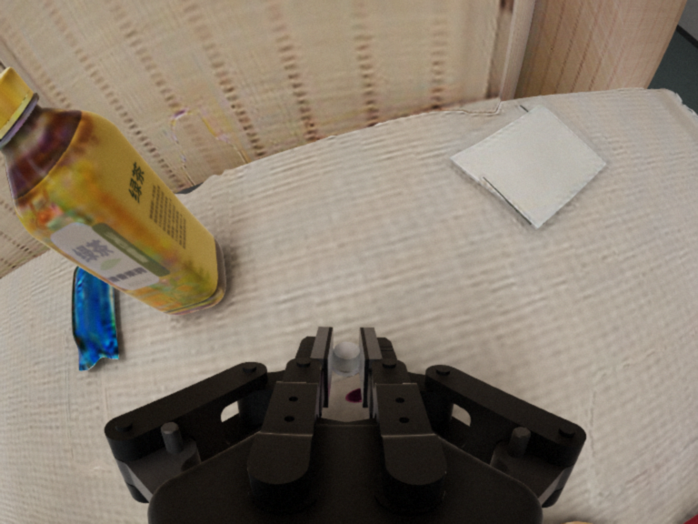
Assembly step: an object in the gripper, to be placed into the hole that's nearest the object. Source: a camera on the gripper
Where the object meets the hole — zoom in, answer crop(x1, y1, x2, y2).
crop(290, 310, 400, 420)
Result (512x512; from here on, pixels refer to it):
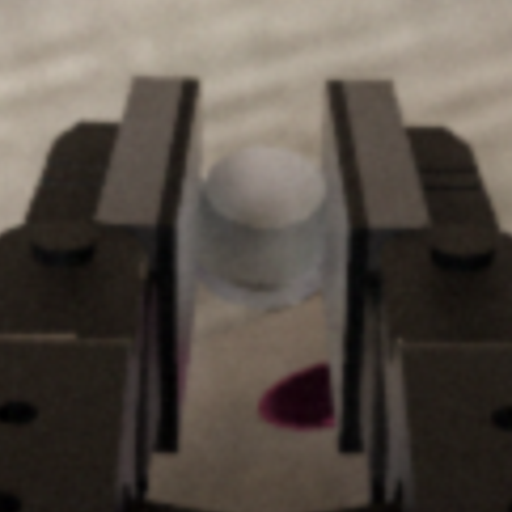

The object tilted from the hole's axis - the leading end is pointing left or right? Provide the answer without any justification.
Left

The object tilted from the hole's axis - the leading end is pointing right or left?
Left

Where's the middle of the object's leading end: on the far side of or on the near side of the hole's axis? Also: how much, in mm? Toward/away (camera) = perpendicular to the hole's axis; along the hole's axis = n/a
Near side, 2.0 mm

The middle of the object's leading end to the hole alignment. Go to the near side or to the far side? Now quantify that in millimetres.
Far side, 2.0 mm

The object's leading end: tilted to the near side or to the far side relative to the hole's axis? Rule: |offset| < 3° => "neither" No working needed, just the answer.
Far side

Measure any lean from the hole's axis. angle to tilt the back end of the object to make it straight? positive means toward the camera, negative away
-27°
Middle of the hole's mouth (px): [336, 391]
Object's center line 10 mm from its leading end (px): [263, 190]
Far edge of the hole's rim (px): [328, 364]
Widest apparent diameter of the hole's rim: 142 px
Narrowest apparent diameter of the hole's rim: 59 px
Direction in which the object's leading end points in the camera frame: [-0.02, 0.88, 0.47]
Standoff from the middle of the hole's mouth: 17.7 mm
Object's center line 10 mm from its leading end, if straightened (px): [239, 170]
